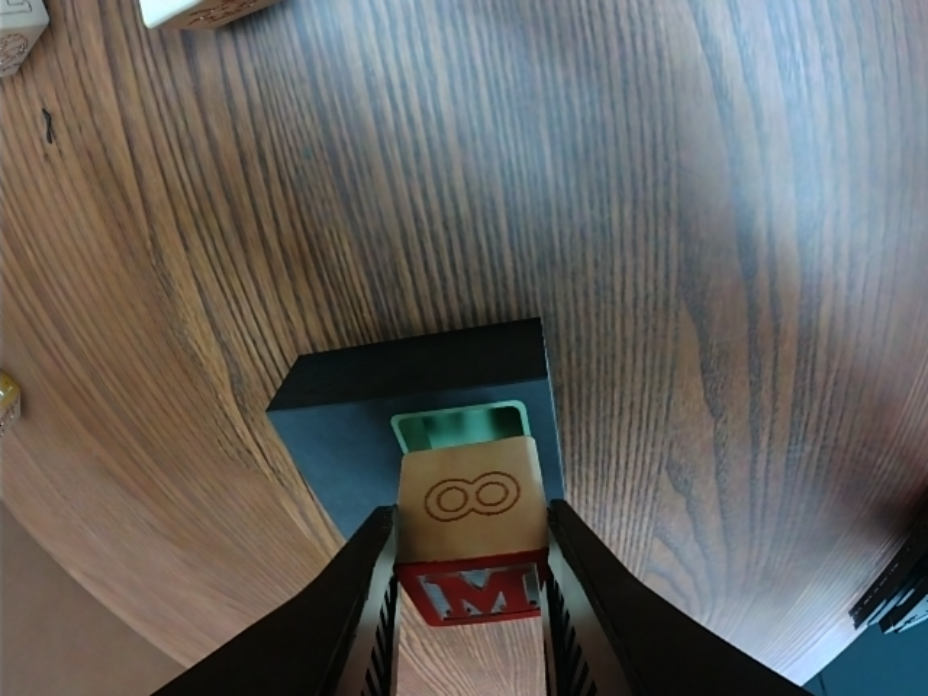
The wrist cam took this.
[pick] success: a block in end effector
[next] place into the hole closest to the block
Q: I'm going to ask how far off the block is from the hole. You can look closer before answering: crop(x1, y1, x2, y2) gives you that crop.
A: crop(340, 300, 680, 640)
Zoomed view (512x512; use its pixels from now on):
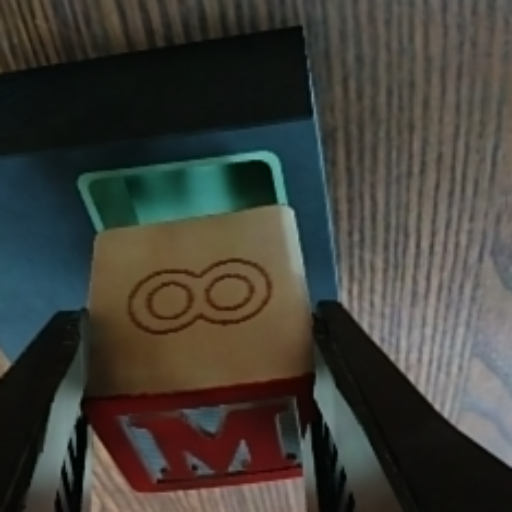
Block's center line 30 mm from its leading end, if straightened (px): (195, 444)
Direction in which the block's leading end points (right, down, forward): [-0.02, -0.55, 0.84]
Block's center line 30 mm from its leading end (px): (215, 445)

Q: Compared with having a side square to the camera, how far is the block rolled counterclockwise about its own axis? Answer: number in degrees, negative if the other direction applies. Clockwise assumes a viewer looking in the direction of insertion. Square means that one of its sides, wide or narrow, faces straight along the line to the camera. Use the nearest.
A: 8

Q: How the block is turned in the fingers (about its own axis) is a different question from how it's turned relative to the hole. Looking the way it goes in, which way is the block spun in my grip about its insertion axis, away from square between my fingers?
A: Counterclockwise

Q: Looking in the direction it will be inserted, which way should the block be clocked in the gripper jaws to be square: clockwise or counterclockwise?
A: Clockwise
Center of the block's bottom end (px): (207, 279)

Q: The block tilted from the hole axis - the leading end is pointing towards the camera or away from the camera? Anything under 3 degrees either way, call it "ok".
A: ok
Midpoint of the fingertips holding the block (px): (198, 344)

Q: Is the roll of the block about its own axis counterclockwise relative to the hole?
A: No

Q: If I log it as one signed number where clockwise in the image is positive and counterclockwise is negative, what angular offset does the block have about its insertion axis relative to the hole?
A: 2°

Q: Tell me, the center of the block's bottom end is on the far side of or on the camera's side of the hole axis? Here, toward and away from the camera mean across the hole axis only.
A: Camera's side

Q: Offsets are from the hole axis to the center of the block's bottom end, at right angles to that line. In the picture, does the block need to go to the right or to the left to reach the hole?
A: It needs to go to the left.

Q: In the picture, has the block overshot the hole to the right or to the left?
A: It has overshot to the right.
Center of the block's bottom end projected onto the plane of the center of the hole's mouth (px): (212, 214)
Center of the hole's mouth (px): (194, 235)
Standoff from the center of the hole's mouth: 15.1 mm

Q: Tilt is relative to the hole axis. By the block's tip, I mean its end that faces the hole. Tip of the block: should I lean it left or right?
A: Right.

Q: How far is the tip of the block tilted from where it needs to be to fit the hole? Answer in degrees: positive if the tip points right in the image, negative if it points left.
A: -5°
